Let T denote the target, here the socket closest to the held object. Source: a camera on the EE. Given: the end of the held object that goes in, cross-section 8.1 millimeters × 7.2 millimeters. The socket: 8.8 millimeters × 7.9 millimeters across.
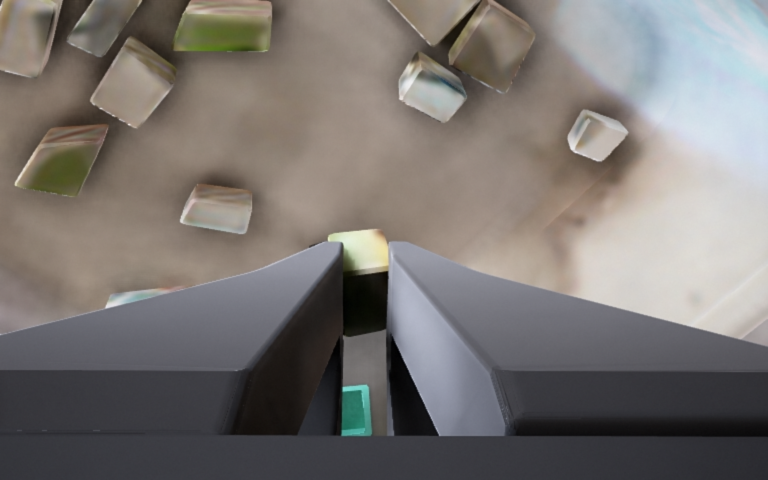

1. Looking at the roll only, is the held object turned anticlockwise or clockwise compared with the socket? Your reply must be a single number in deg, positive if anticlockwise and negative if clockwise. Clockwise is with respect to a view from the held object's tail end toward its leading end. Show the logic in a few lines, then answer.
Across its leading end, its midline runs from (337, 318) to (382, 310)
Matched to the socket, that would run from (336, 315) to (383, 313)
So it's rolled about 9° anticlockwise
So: 9

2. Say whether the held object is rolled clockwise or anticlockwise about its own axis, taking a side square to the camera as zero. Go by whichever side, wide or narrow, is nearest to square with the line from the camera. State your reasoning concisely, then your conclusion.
Across its leading end, its midline runs from (337, 318) to (382, 310)
Square to the camera, that would run from (336, 314) to (383, 314)
So it's rolled about 12° anticlockwise
So: anticlockwise

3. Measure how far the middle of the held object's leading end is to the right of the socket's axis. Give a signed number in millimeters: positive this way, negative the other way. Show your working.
Leading end at (360, 314), socket at (336, 413)
Gap along the axis ≈ 12.5 mm
Pushed straight in, it lands at (368, 381)
Its miss has a component of 36.9 px to the right
Scale that way ≈ 7.03 px/mm
Offset = 36.9 / 7.03 = 5.2 mm
So: 5.2

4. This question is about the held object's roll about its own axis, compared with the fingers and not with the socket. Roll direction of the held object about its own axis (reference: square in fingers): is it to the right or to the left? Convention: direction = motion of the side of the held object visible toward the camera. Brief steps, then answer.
Across its leading end, its midline runs from (337, 318) to (382, 310)
Square in the fingers, that would run from (336, 314) to (383, 314)
So it's rolled about 12° to the right
So: right

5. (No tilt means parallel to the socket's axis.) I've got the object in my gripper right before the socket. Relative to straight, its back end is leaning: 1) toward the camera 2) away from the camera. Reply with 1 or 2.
1

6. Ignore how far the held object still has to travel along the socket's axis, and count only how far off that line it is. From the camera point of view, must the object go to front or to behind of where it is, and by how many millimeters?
To front, 5.5 mm

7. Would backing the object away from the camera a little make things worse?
Yes
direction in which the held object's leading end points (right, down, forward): [-0.02, 0.71, 0.70]
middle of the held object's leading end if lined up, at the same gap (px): (325, 345)
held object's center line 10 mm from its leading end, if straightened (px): (352, 254)
